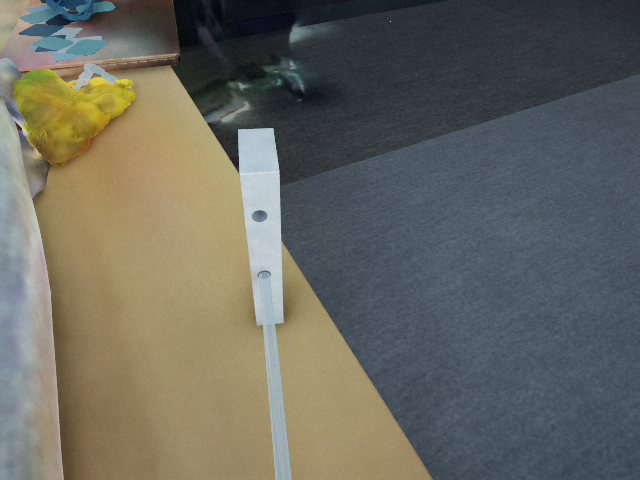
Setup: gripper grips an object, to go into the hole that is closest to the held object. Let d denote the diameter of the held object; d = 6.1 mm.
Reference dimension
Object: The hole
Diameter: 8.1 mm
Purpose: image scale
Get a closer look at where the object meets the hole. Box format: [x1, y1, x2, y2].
[220, 220, 320, 320]
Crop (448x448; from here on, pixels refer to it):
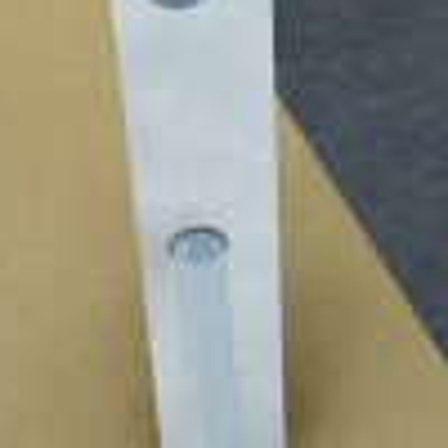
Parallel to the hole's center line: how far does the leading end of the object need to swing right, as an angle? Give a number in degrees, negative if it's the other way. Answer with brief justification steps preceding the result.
Leading end at [199, 250]
20 mm back along its center line: [211, 378]
If it were straight, that would be at [209, 381]
The difference has a component of 1.6 px right
At about 8.53 px/mm, that's 1.6 / 8.53 = 0.2 mm
Its rear end leans asin(0.2 / 20) = 1° that way, so its leading end points left
Answer: 1
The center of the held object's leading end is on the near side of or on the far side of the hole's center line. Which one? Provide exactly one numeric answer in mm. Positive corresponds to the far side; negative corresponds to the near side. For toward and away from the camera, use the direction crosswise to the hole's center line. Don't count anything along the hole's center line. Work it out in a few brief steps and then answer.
Leading end at [199, 250], hole at [197, 246]
Gap along the axis ≈ 3.6 mm
Pushed straight in, it lands at [197, 228]
Its miss has a component of 18.0 px to the near side
Scale that way ≈ 4.99 px/mm
Offset = 18.0 / 4.99 = 3.6 mm
Answer: -3.6
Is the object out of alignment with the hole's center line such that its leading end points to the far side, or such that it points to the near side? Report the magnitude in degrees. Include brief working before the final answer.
If it were straight, the object would be seen about 51° from end-on
It's seen about 50° from end-on
Its rear end leans 51 - 50 = 1° to the near side, so its leading end points to the far side
Answer: Far side, 1°
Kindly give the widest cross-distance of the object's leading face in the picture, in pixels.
49 px
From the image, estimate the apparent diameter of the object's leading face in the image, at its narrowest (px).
32 px
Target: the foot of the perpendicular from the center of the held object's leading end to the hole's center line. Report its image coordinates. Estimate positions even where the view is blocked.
[199, 268]
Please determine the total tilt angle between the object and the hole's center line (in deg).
1°
